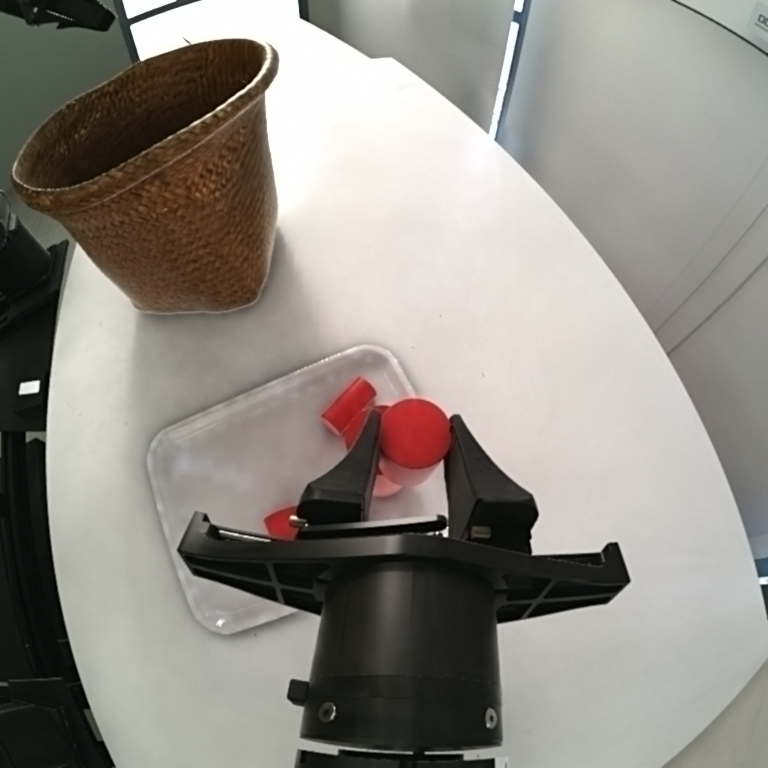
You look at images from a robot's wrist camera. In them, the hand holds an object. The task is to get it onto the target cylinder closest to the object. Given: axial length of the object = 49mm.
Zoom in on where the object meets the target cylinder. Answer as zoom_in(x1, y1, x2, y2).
zoom_in(290, 350, 500, 560)
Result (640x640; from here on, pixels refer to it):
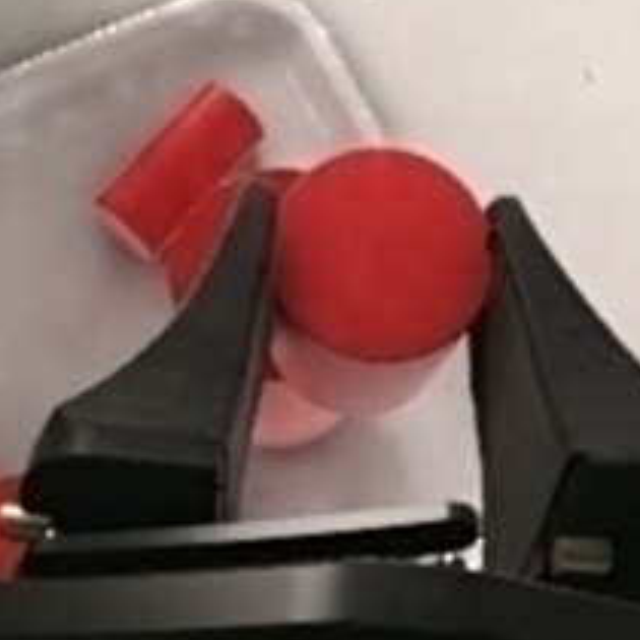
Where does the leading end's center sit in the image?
[358, 328]
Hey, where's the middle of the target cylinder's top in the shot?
[280, 271]
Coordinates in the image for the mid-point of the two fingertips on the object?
[376, 252]
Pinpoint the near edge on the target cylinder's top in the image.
[260, 380]
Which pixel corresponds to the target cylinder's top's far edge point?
[299, 167]
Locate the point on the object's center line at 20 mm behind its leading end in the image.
[367, 300]
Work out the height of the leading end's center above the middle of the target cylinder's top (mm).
4.5
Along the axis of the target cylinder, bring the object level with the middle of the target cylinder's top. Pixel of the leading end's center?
[356, 333]
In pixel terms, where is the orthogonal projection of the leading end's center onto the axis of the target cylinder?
[281, 264]
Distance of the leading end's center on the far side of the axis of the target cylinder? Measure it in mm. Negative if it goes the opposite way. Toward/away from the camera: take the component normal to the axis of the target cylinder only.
-10.1
